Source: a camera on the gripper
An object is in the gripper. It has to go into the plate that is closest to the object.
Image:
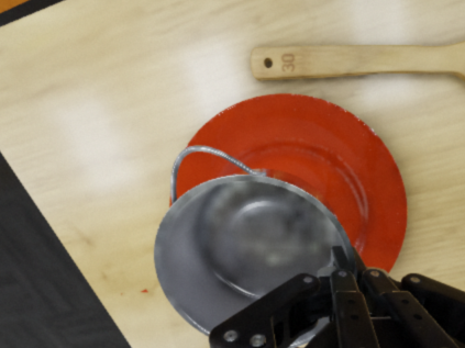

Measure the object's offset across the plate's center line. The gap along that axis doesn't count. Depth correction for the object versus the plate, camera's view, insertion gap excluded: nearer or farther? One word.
farther
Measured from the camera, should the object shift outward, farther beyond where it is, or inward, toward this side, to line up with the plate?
Outward
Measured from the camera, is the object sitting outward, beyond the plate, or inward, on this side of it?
Inward
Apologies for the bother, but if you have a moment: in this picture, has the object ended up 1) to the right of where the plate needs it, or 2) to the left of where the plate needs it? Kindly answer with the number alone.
2
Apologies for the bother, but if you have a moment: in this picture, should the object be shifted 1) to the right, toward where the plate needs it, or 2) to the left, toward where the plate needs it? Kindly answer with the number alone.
1
